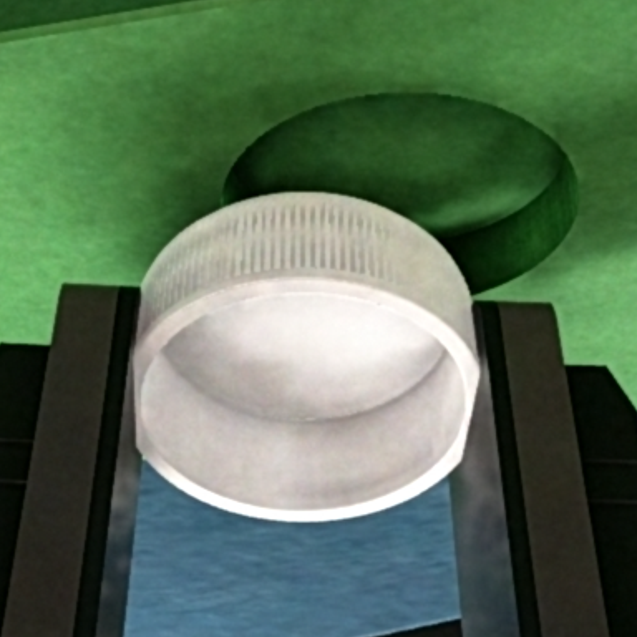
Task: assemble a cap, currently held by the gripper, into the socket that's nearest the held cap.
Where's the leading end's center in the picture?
[304, 308]
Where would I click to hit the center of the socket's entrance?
[399, 211]
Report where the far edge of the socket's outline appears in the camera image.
[395, 306]
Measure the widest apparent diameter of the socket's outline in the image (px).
359 px
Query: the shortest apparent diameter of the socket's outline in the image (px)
213 px
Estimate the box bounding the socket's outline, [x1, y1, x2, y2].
[220, 92, 579, 306]
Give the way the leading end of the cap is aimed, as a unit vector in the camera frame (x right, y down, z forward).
[-0.01, -0.73, 0.69]
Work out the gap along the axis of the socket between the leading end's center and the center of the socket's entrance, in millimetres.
6 mm
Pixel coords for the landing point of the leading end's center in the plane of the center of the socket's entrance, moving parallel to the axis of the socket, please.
[304, 254]
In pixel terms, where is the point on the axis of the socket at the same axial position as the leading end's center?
[400, 266]
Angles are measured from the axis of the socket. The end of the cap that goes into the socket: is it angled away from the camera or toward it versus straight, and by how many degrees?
Away from the camera, 13°
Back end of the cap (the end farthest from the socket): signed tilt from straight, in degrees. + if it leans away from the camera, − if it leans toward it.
-13°
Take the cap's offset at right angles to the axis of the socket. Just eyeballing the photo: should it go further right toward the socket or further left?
It should go further right.
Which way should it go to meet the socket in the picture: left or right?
Right
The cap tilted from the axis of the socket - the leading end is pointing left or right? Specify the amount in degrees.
left, 1°
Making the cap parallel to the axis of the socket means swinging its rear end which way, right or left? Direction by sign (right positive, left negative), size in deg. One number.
-1
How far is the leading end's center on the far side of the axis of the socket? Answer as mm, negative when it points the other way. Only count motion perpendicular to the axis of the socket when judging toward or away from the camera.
7
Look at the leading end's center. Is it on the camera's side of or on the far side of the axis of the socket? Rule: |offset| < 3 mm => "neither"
far side
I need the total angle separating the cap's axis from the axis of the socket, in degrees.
14°
